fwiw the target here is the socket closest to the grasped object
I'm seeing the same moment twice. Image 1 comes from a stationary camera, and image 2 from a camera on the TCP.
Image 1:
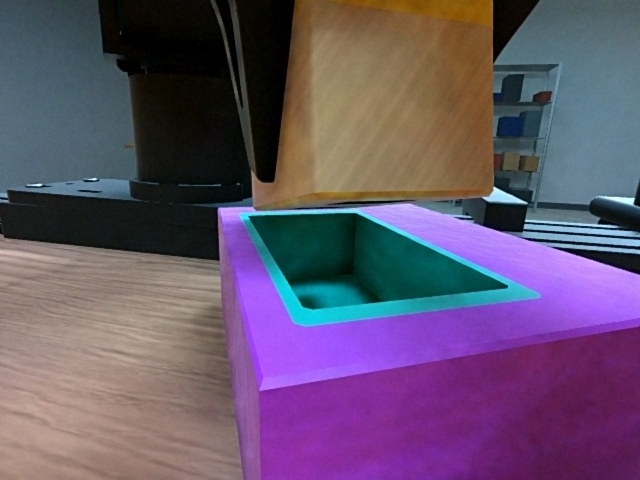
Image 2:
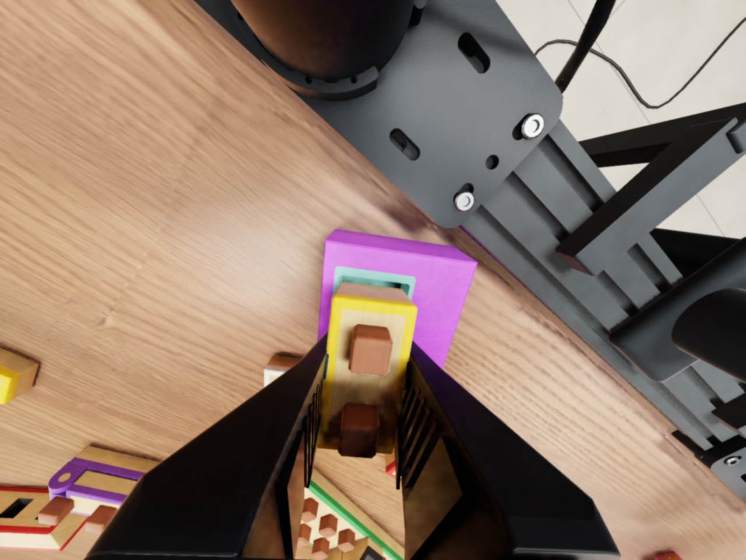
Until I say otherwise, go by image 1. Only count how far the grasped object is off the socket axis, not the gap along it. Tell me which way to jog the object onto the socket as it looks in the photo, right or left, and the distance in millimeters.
Right, 0.8 millimeters
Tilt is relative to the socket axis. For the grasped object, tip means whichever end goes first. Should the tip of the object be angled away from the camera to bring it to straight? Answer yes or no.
yes
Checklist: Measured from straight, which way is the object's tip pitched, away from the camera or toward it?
The tip is pitched 11.0° toward the camera.
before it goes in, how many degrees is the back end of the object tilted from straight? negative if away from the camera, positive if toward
-11.0°
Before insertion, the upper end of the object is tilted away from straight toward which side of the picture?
Left
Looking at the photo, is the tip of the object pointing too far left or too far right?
It's pointing too far right.
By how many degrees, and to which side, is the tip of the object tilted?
4.4° to the right
